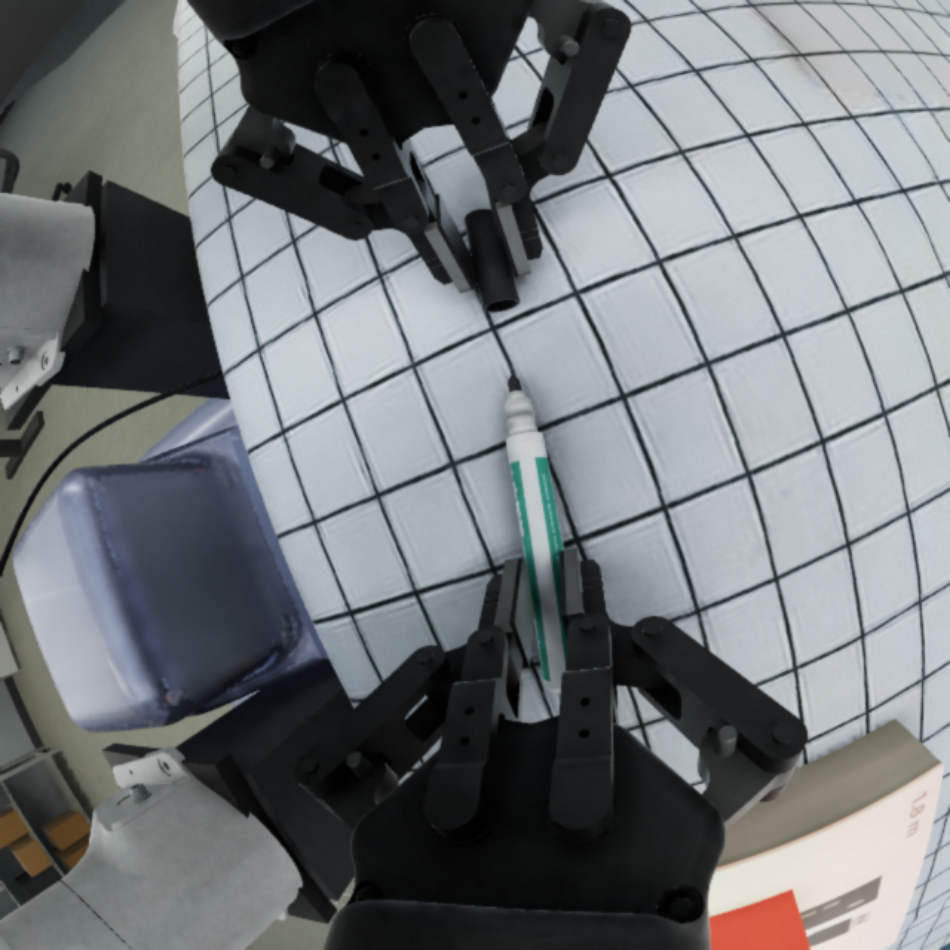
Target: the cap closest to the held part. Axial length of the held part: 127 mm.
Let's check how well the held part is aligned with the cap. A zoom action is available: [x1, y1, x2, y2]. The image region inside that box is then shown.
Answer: [420, 260, 590, 430]
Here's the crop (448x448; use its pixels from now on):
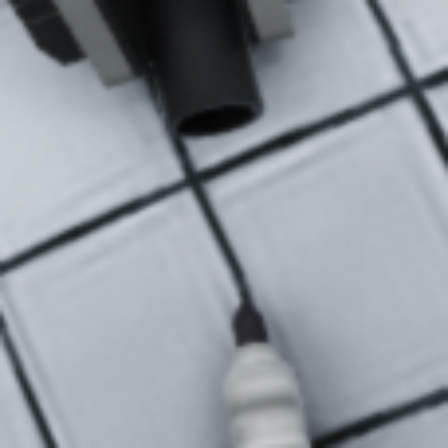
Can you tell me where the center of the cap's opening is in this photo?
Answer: [215, 120]
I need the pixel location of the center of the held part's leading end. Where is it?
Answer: [244, 301]
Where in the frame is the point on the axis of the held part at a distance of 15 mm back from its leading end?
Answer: [261, 393]
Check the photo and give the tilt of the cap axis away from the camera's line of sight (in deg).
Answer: 71
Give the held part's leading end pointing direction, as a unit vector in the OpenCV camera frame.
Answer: [-0.16, -0.98, 0.13]
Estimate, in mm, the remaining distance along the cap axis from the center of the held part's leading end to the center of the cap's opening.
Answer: 28 mm
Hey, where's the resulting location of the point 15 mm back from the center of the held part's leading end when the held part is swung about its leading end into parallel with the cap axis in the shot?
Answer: [264, 395]
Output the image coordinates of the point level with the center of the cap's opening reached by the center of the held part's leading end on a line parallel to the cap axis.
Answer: [205, 133]
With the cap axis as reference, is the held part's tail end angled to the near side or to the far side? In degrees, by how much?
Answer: 8 degrees to the near side
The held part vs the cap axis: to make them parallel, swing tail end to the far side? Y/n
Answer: Yes
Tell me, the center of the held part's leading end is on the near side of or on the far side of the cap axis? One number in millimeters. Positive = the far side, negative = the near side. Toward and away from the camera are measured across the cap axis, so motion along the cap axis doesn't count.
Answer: 5
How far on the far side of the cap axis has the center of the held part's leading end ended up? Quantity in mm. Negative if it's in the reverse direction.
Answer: 5
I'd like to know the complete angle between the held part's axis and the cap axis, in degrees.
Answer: 9
